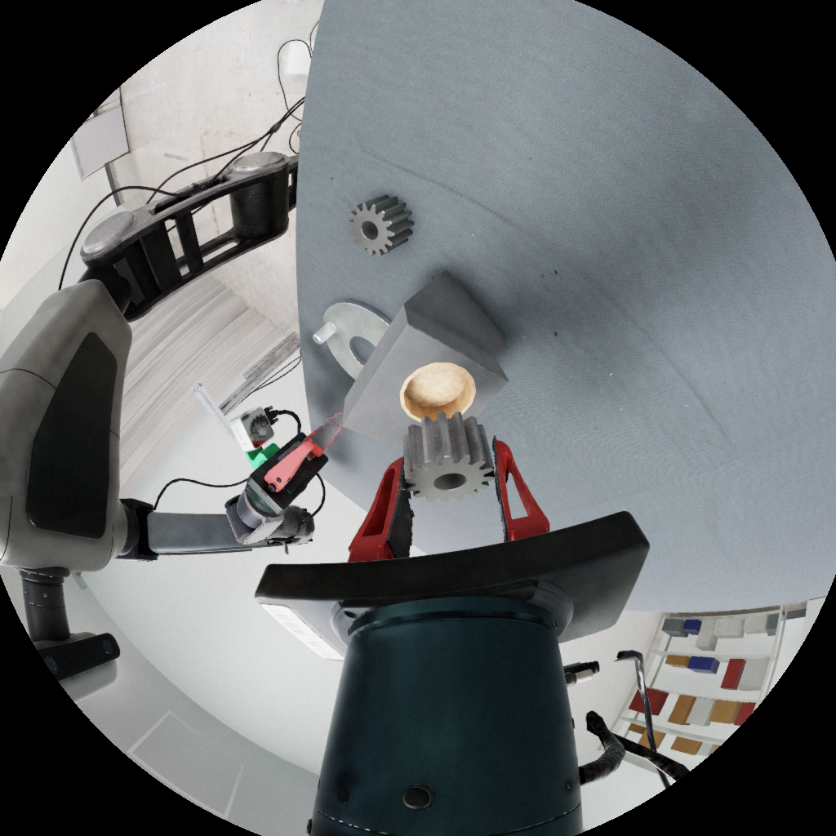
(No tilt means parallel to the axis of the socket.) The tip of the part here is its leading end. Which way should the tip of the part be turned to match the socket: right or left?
Left

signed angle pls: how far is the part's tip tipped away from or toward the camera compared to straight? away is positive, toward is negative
-5°

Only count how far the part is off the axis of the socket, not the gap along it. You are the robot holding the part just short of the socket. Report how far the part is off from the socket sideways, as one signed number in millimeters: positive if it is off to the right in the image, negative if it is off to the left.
-3.0 mm

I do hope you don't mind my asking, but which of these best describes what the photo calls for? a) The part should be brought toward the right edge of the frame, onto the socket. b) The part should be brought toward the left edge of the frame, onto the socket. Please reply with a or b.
a

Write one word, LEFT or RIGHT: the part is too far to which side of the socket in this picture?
LEFT

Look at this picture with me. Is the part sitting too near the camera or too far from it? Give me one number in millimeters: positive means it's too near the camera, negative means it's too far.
+7.8 mm

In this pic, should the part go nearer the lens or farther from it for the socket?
Farther
